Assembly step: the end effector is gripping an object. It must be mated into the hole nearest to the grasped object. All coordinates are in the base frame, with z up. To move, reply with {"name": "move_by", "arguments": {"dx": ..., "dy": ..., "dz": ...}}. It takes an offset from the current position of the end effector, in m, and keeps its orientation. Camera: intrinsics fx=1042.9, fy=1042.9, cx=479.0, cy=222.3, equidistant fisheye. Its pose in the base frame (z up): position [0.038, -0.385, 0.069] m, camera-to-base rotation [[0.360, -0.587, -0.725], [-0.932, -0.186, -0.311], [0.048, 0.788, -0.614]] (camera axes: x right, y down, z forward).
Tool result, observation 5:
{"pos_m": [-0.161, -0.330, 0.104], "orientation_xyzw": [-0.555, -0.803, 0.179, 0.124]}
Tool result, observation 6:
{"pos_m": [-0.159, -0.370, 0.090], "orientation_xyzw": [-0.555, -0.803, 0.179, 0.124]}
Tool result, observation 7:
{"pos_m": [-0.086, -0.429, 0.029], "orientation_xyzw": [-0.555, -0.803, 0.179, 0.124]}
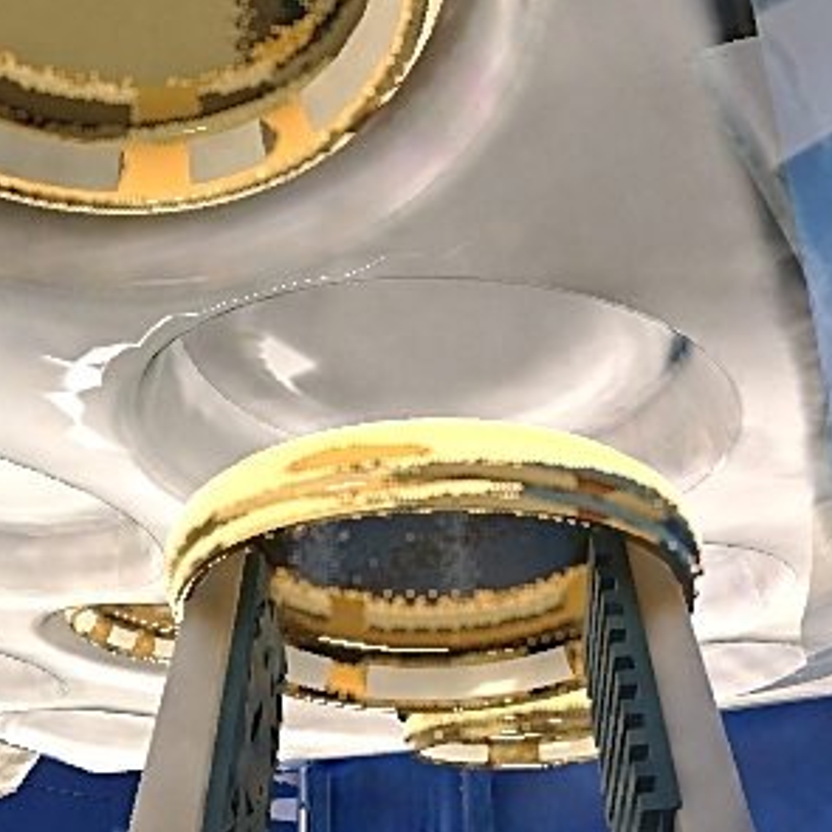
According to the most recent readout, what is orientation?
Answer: [-0.555, -0.803, 0.179, 0.124]
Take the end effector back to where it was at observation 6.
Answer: {"name": "move_by", "arguments": {"dx": -0.073, "dy": 0.059, "dz": 0.061}}
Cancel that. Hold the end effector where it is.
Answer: {"name": "move_by", "arguments": {"dx": 0.000, "dy": 0.000, "dz": 0.000}}
